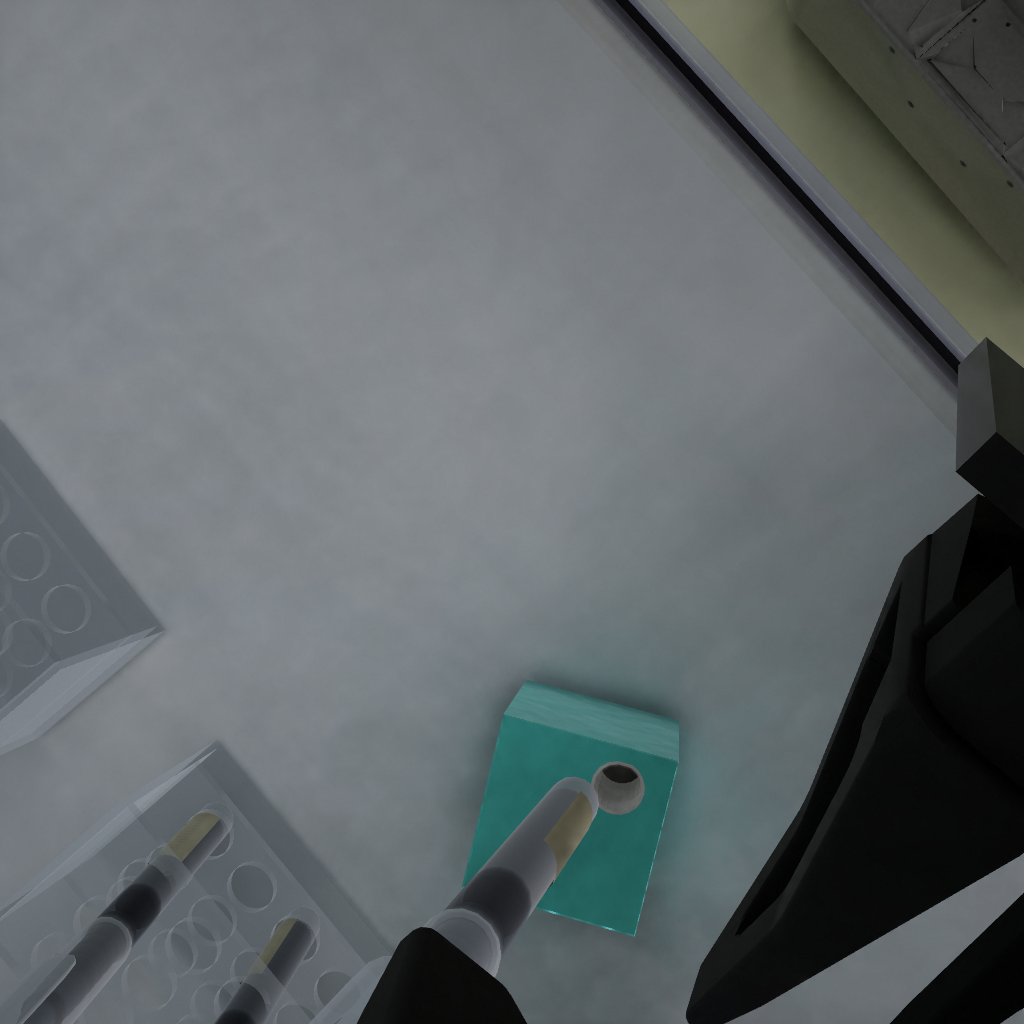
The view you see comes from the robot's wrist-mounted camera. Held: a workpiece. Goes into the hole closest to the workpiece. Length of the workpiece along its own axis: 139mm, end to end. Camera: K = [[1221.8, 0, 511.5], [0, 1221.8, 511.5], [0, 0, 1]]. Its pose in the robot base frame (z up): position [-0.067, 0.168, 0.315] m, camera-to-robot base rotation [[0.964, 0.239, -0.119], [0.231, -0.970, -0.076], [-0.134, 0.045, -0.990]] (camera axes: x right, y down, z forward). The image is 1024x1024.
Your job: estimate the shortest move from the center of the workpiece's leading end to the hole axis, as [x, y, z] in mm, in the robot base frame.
[7.7, -7.0, 0.0]
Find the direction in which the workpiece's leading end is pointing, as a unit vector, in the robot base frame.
[0.11, -0.01, -0.99]
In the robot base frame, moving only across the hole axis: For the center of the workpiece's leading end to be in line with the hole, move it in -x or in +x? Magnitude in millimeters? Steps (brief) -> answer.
Move right ≈ 5.9 mm, along [0.97, 0.23, 0.00]
Move down in the image ≈ 8.6 mm, along [0.23, -0.97, 0.00]
x: 5.9 × 0.97 + 8.6 × 0.23 = 7.7 mm
So: +x, 7.7 mm
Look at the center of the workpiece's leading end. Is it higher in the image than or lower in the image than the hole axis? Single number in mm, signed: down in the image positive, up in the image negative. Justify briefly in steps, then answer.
Leading end at (576, 798), hole at (617, 787)
Gap along the axis ≈ 40.2 mm
Pushed straight in, it lands at (591, 748)
Its miss has a component of 37.8 px up in the image
Scale that way ≈ 4.41 px/mm
Offset = 37.8 / 4.41 = 8.6 mm
So: -8.6
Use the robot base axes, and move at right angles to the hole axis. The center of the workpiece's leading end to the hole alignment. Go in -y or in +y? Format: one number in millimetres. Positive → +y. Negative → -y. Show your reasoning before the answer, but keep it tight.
Move right ≈ 5.9 mm, along [0.97, 0.23, 0.00]
Move down in the image ≈ 8.6 mm, along [0.23, -0.97, 0.00]
y: 5.9 × 0.23 + 8.6 × -0.97 = -7.0 mm
So: -7.0
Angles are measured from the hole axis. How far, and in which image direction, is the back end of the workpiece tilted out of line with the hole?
6° to the left
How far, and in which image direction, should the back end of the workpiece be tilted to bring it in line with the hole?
6° to the right
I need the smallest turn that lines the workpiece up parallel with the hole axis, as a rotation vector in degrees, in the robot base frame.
[1, 6, 0]
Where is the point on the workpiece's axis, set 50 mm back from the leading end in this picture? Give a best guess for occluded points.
(516, 876)
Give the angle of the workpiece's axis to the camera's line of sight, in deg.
17°
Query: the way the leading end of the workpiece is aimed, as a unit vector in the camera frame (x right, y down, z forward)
[0.23, -0.01, 0.97]
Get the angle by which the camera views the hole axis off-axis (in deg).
16°
